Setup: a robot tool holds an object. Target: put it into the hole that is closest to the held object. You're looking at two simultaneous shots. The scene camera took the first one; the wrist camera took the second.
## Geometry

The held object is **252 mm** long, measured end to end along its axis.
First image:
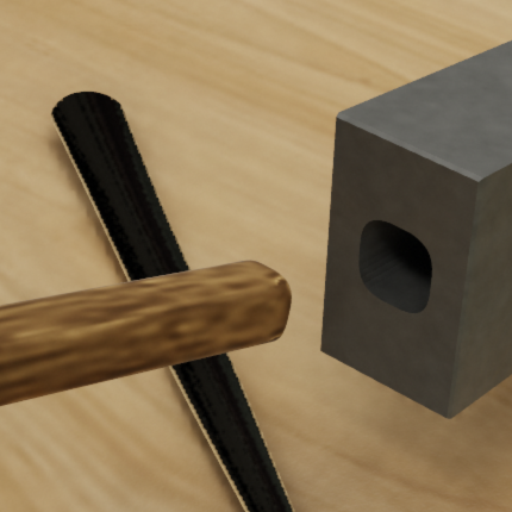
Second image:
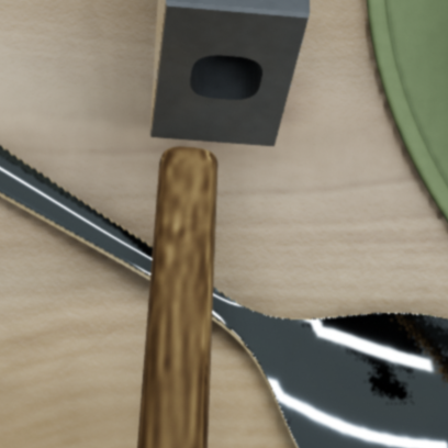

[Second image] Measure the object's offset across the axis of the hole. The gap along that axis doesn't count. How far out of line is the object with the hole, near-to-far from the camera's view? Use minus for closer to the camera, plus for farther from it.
-1 mm
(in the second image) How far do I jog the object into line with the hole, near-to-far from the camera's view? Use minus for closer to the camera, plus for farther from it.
+1 mm
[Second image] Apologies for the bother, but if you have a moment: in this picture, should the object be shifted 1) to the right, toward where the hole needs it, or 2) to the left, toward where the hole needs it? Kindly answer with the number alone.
1
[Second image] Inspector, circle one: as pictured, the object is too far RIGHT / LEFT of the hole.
Left
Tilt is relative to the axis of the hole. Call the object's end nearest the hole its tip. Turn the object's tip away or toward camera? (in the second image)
toward
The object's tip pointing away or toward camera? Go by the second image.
away
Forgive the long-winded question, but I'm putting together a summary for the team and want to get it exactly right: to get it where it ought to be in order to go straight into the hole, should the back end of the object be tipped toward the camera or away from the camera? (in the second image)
Away
